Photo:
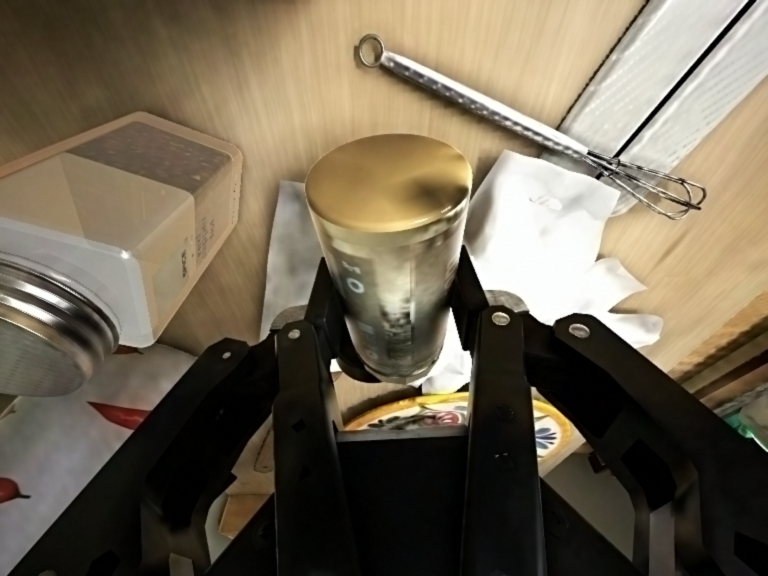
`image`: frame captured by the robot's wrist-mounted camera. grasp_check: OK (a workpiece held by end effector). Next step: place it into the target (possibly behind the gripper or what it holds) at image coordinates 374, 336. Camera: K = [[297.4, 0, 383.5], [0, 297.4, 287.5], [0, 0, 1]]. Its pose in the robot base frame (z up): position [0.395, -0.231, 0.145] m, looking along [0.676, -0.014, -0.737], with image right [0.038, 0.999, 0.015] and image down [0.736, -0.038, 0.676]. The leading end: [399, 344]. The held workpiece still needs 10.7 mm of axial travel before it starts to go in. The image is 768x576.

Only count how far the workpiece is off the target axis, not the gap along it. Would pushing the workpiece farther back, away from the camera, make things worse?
No
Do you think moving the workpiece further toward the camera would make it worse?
Yes
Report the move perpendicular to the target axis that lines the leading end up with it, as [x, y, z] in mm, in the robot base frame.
[0.8, -14.5, -16.6]
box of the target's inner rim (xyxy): [336, 310, 411, 366]
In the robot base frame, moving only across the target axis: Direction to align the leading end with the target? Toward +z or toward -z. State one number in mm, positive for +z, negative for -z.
-16.6
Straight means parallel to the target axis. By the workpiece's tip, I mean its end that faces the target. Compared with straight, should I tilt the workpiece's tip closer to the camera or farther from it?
Closer to the camera.
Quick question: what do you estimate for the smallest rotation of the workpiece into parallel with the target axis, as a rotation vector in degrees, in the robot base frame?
[0, -13, -4]
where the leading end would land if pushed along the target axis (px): [398, 357]
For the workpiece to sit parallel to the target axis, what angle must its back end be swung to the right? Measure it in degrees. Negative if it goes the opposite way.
4
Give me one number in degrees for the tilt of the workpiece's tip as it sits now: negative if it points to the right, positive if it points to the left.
-4°
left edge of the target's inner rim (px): [336, 336]
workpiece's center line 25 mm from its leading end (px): [397, 320]
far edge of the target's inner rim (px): [374, 310]
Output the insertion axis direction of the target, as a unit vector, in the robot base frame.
[1.00, -0.03, 0.07]
